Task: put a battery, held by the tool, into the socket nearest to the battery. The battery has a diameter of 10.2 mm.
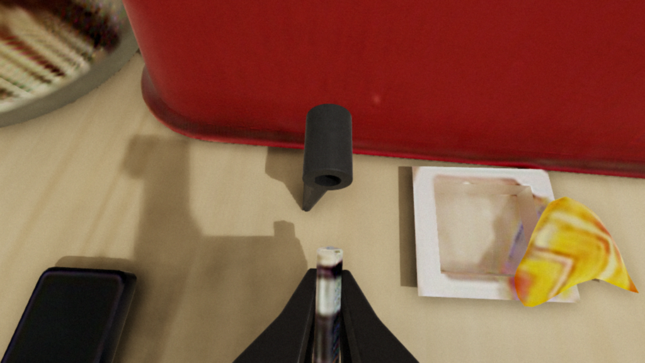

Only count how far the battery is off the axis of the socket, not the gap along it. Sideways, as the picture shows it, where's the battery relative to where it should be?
Too far right
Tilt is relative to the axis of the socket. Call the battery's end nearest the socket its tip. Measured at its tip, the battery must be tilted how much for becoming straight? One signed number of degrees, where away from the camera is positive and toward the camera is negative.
+20°
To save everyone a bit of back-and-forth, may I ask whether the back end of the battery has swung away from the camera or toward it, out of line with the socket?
Away
